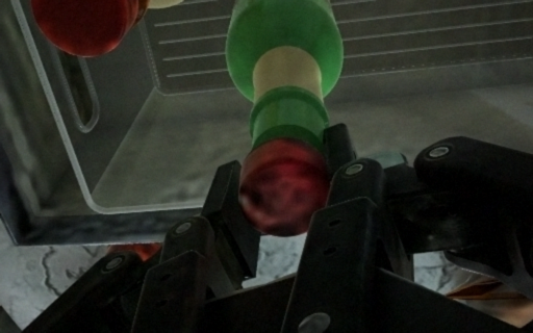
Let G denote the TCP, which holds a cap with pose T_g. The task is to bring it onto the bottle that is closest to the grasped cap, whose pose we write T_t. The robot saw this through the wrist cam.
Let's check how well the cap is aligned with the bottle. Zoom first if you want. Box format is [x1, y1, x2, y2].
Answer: [190, 90, 360, 260]
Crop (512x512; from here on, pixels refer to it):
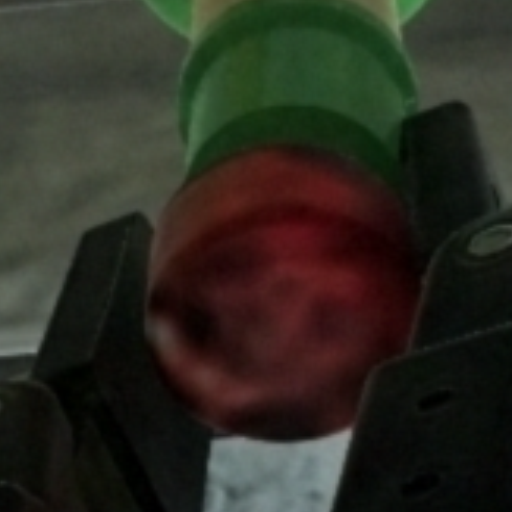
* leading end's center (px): x=282, y=259
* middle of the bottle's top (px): x=294, y=203
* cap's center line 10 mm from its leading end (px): x=288, y=318
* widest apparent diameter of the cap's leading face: 266 px
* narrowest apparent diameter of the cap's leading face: 226 px
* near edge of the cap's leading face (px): x=287, y=141
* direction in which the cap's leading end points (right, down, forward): [-0.02, -0.49, 0.87]
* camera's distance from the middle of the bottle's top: 16.2 cm
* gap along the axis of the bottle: 7.2 mm
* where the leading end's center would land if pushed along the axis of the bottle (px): x=284, y=219
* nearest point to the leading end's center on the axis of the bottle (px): x=292, y=244
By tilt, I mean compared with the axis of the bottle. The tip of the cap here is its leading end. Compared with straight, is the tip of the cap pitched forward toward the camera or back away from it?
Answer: The tip is pitched back away from the camera.
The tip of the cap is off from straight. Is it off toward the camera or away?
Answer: away
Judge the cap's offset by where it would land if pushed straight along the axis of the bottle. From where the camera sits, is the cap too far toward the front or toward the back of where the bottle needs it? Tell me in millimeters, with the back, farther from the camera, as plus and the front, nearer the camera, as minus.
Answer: +1.8 mm
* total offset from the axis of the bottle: 2.0 mm
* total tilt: 5°
